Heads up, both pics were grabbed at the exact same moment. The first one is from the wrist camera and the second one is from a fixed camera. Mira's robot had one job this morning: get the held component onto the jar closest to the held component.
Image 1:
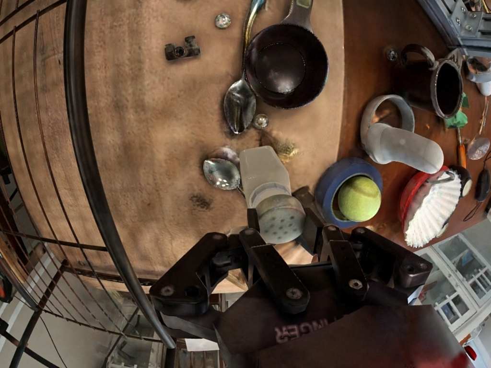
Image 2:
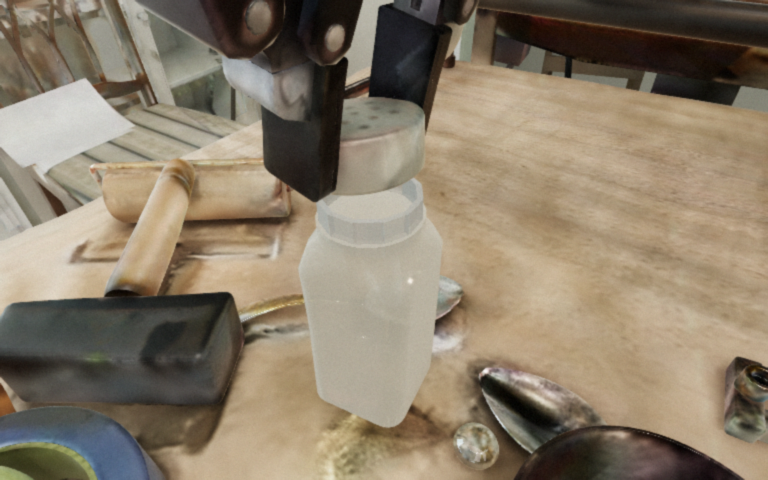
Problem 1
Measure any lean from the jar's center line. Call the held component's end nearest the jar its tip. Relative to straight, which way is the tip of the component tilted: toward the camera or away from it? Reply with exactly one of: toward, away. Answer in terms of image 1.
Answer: toward

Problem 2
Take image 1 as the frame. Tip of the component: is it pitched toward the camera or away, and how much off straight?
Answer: Toward, 4°

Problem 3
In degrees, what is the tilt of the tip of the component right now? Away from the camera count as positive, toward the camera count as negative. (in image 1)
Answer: -4°

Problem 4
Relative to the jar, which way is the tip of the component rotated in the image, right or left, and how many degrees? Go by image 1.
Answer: Right, 3 degrees

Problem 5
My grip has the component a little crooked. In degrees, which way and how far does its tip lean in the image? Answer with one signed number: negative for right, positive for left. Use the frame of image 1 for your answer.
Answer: -3°

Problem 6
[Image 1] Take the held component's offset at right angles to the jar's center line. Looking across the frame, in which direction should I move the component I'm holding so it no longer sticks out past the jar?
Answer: To the left.

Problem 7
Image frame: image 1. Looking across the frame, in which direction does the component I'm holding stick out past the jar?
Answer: To the right.

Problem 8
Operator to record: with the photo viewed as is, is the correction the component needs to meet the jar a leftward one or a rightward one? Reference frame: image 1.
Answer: Leftward

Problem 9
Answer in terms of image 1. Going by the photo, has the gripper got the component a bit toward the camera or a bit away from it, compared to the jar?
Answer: A bit away from the camera, 1.9 mm.

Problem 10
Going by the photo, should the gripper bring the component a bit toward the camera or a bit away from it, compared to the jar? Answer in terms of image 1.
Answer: A bit toward the camera, 1.9 mm.
